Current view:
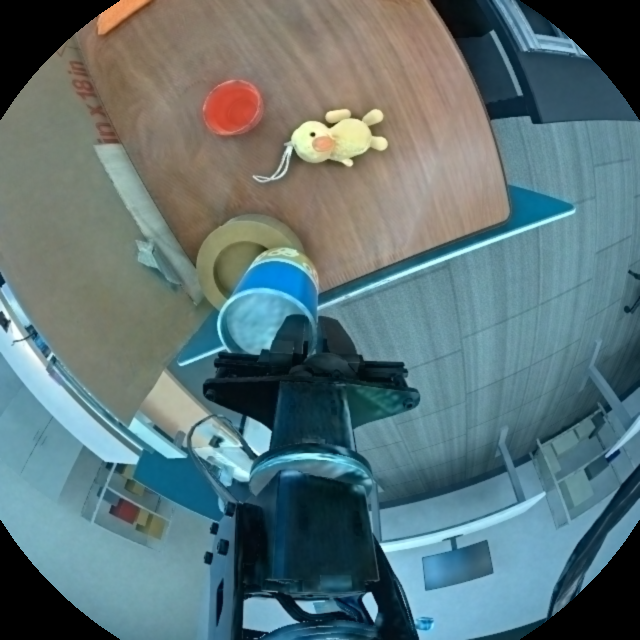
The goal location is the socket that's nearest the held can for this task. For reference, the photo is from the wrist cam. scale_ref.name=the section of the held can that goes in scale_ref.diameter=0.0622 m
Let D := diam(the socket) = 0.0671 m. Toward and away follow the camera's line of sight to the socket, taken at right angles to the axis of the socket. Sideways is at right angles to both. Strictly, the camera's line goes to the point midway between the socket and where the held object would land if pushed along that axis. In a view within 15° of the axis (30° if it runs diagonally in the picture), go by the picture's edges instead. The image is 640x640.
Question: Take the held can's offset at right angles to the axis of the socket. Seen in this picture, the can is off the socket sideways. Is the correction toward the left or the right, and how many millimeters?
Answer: Toward the left, 30.4 mm

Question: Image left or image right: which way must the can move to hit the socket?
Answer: Image left
